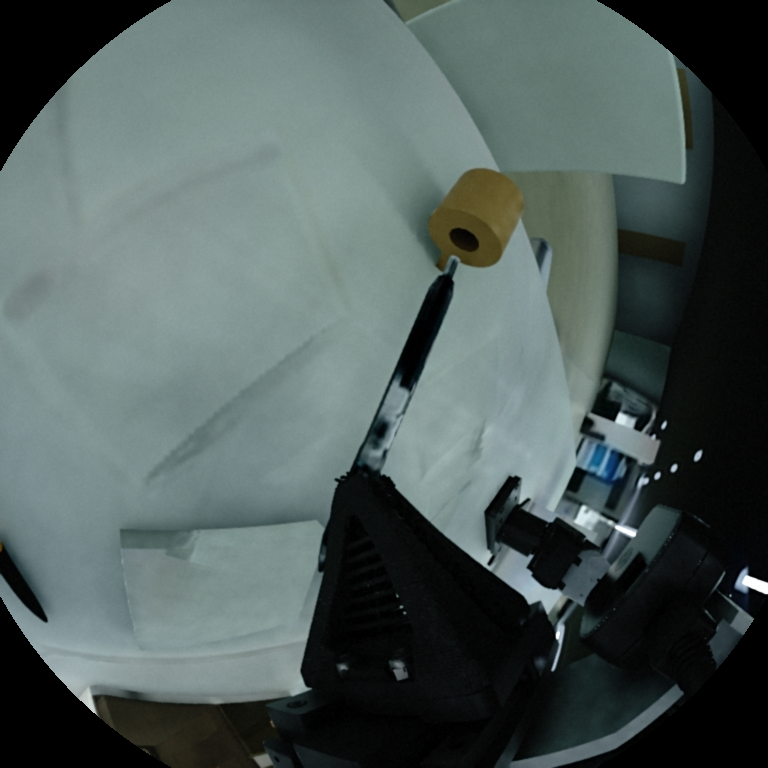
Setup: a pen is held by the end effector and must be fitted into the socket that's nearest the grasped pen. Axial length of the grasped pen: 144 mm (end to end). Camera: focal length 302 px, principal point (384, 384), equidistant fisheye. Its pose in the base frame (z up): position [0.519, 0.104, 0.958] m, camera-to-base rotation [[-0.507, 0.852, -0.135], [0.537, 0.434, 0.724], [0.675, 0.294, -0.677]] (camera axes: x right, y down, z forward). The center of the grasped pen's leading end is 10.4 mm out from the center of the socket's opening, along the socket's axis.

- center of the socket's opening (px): (464, 240)
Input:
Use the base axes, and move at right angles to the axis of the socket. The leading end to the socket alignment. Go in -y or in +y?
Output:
-y
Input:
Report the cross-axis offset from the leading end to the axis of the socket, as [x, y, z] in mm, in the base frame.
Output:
[0.0, -1.6, 0.7]
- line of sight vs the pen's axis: 59°
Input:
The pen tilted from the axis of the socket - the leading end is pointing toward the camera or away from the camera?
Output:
toward
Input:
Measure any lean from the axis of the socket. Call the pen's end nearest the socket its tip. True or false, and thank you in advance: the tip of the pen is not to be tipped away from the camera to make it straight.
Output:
False
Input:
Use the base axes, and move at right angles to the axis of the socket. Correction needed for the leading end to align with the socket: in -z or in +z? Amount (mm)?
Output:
1 mm +z
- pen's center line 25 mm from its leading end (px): (434, 308)
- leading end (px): (454, 258)
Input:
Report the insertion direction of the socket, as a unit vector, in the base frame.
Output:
[-1.00, 0.00, 0.00]
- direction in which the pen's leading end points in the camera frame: [0.39, -0.92, 0.07]
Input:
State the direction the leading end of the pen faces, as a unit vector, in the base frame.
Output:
[-0.99, -0.14, -0.05]
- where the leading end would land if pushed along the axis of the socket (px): (464, 242)
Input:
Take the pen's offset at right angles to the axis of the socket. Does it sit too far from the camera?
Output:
Yes.
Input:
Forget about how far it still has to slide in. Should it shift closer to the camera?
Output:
Yes
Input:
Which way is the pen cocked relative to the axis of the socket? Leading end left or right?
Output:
left
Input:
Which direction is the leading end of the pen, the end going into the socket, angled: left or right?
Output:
left
